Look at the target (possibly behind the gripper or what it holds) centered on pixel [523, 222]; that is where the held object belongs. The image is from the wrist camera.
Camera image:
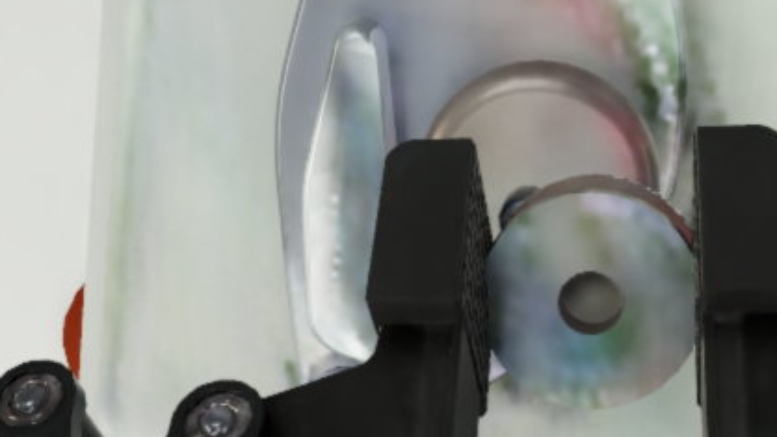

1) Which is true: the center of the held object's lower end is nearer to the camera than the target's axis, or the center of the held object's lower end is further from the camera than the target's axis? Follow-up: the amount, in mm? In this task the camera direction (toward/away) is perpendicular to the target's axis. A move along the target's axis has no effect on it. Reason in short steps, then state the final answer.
Leading end at [595, 280], target at [523, 222]
Gap along the axis ≈ 8.2 mm
Pushed straight on, it lands at [599, 254]
Its miss has a component of 13.5 px further from the camera
Scale that way ≈ 9.08 px/mm
Offset = 13.5 / 9.08 = 1.5 mm
=> 1.5 mm further
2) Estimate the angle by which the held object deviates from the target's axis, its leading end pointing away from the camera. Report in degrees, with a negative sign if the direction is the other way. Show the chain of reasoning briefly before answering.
Leading end at [595, 280]
10 mm back along its center line: [590, 309]
If it were straight, that would be at [590, 316]
The difference has a component of 6.4 px nearer to the camera
At about 10.18 px/mm, that's 6.4 / 10.18 = 0.6 mm
Its rear end leans asin(0.6 / 10) = 3° that way, so its leading end points further from the camera
=> +3
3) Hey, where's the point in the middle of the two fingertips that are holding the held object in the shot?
[587, 210]
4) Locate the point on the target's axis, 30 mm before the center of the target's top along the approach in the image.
[488, 327]
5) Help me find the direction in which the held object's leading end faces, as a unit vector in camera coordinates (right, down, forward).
[0.09, -0.28, 0.96]
